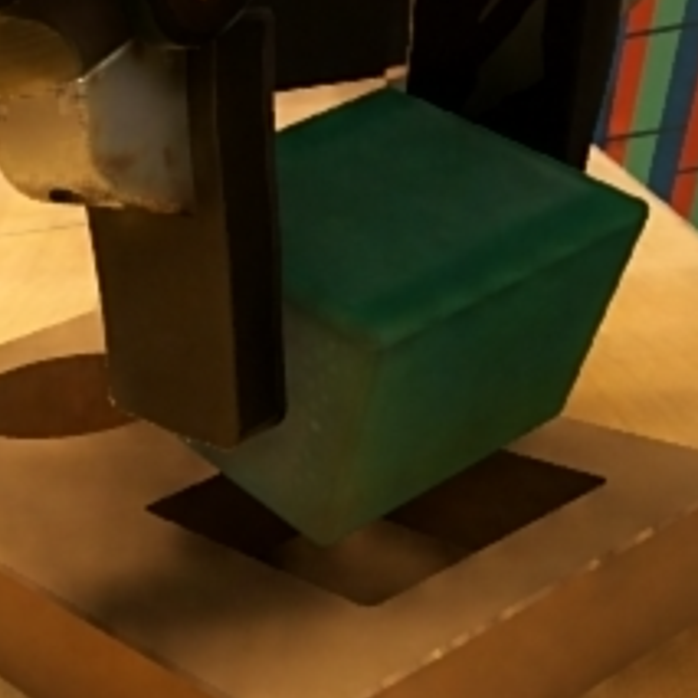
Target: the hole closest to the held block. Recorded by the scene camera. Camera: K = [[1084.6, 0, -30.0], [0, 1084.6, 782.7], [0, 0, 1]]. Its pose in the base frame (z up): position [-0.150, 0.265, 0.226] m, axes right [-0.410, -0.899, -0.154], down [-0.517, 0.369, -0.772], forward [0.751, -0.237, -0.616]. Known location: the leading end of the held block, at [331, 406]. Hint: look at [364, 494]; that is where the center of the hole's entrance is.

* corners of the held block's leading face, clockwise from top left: [112, 395], [340, 286], [563, 419], [321, 557]
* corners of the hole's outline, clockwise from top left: [140, 508], [360, 409], [612, 479], [369, 609]
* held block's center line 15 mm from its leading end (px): [360, 293]
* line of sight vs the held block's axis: 55 deg
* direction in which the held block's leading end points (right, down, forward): [0.05, 0.57, 0.82]
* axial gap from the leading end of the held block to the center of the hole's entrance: 11.1 mm
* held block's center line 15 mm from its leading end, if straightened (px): [338, 279]
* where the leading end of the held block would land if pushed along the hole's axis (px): [327, 490]
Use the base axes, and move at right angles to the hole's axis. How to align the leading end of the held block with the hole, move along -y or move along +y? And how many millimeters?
2.5 mm -y
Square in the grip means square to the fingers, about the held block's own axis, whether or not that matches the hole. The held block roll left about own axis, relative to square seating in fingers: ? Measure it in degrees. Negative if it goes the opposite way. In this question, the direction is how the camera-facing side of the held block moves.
+1
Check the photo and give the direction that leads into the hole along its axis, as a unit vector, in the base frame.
[0.00, 0.00, -1.00]
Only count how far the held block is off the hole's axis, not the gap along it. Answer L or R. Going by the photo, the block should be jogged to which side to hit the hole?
R
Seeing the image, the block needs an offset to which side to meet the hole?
The right
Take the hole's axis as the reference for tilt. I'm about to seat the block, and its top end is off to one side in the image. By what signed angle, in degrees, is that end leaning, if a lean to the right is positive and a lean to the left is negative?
10°
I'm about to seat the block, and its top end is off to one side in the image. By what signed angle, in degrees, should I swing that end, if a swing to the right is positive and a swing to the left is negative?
-10°
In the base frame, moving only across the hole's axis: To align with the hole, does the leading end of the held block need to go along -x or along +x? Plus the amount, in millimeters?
4.2 mm -x
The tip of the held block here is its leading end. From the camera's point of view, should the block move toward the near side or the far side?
Toward the near side.
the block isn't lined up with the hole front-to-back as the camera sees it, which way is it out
back, away from the camera
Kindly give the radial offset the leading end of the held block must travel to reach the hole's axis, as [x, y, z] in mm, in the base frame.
[-4.2, -2.5, 0.0]
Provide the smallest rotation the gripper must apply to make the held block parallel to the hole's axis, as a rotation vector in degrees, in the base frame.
[2, 17, 0]
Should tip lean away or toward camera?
toward
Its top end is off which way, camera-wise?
Toward the camera.
